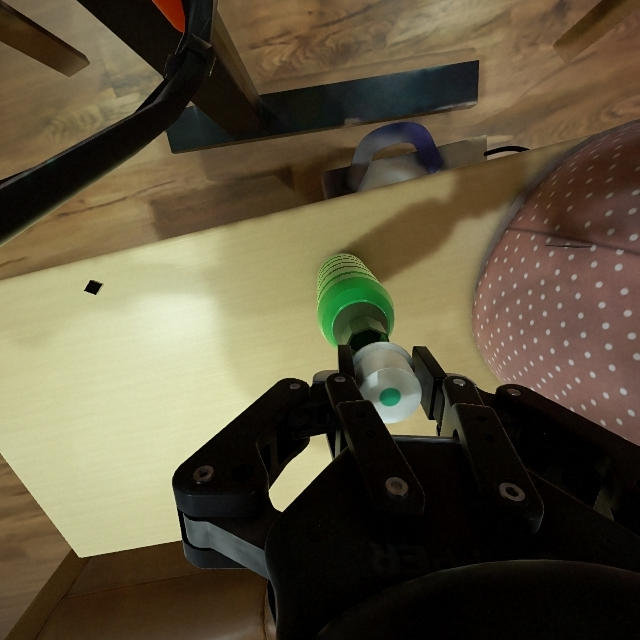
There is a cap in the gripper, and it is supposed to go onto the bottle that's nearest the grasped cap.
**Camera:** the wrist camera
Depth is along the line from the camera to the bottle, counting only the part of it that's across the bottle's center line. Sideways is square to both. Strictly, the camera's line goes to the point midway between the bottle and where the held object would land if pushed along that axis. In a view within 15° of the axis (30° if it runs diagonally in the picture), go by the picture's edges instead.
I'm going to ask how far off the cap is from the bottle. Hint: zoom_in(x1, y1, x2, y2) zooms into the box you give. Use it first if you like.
zoom_in(300, 290, 430, 420)
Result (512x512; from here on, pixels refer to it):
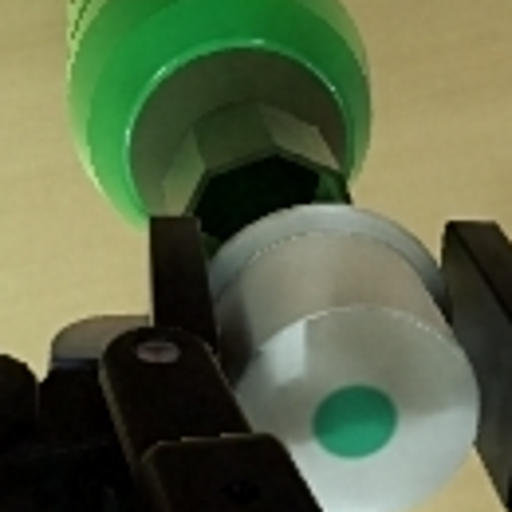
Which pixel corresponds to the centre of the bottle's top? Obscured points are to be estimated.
(267, 235)
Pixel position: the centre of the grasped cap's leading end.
(316, 323)
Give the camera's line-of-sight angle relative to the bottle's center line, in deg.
27 degrees
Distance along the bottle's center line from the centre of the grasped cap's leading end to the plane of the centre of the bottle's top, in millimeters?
22.2 mm
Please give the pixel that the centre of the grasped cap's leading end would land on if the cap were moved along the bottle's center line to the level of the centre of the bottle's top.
(287, 250)
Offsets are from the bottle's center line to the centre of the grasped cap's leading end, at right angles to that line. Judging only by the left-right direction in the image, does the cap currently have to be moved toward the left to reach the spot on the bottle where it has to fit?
Yes
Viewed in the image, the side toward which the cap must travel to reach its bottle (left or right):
Left
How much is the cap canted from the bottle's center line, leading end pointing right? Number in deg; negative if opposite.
0
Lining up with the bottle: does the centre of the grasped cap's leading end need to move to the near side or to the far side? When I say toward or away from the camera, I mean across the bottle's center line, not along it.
near side
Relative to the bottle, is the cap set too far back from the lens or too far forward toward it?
Too far back from the lens, 3.6 mm.
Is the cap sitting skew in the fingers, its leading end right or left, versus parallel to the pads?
left
